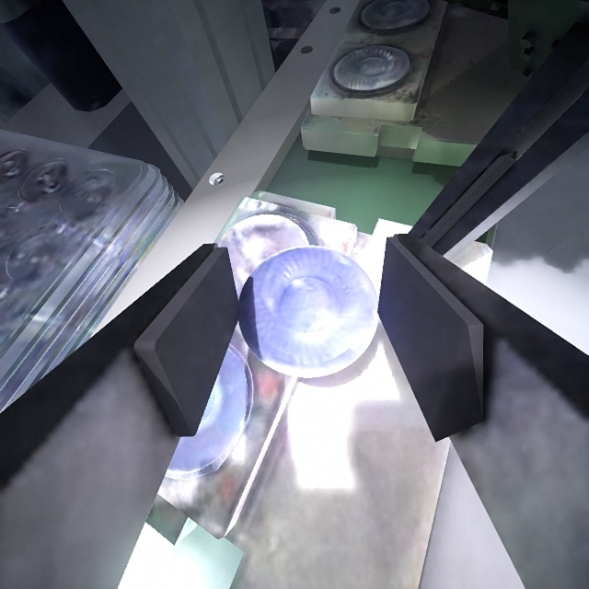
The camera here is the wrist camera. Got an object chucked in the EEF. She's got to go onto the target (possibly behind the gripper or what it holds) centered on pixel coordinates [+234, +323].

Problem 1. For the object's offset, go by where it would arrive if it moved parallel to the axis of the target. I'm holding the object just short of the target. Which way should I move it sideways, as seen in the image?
Left.

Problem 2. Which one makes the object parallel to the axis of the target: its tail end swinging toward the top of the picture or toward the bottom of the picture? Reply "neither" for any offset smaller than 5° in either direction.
neither

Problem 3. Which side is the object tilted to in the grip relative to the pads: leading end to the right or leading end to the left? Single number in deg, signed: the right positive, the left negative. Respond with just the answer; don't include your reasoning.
0

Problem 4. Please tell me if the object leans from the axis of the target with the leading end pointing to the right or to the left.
left

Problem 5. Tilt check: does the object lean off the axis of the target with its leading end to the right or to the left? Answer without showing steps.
left
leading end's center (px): (306, 304)
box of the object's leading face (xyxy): [238, 245, 378, 377]
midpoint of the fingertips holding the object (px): (305, 278)
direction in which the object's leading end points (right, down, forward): [0.07, 0.40, 0.91]
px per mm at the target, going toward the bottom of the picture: 2.3
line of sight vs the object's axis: 21°
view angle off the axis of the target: 28°
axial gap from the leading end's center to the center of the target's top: 0.019 m
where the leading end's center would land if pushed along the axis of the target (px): (312, 321)
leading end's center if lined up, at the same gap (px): (212, 307)
